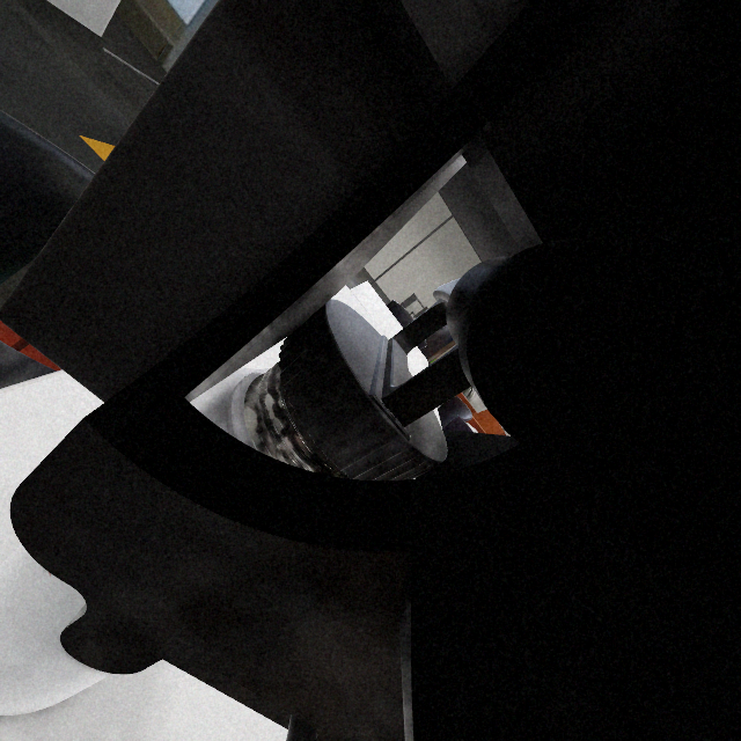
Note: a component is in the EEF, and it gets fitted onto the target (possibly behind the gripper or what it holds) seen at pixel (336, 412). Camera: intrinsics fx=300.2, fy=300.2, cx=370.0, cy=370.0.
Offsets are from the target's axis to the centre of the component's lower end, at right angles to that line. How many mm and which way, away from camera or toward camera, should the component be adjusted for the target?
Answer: 2.6 mm away from the camera.
